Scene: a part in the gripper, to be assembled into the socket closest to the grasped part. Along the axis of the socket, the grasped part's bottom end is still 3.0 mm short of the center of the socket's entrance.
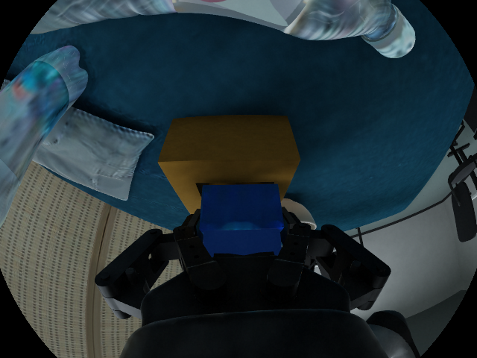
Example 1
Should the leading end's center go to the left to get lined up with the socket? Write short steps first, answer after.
Leading end at [240, 201], socket at [235, 200]
Gap along the axis ≈ 3.0 mm
Pushed straight in, it lands at [240, 198]
Its miss has a component of 4.5 px to the right
Scale that way ≈ 1.02 px/mm
Offset = 4.5 / 1.02 = 4.4 mm
So: yes
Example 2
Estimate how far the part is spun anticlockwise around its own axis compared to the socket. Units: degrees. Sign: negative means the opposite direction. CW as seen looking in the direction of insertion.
-1
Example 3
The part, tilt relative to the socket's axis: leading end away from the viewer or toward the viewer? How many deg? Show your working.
If it were straight, the part would be seen about 65° from end-on
It's seen about 65° from end-on
Its rear end leans 65 - 65 = 0°
So: 0°
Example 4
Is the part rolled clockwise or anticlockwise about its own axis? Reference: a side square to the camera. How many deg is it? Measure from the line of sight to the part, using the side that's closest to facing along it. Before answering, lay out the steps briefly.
Across its leading end, its midline runs from [208, 201] to [272, 200]
Square to the camera, that would run from [208, 202] to [272, 200]
So it's rolled about 1° clockwise
So: 1° clockwise
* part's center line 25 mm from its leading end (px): [240, 226]
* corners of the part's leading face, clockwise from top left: [202, 185], [278, 183], [267, 212], [212, 213]
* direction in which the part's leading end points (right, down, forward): [-0.02, -0.84, 0.54]
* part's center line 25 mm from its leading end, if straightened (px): [240, 226]
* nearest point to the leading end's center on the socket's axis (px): [235, 202]
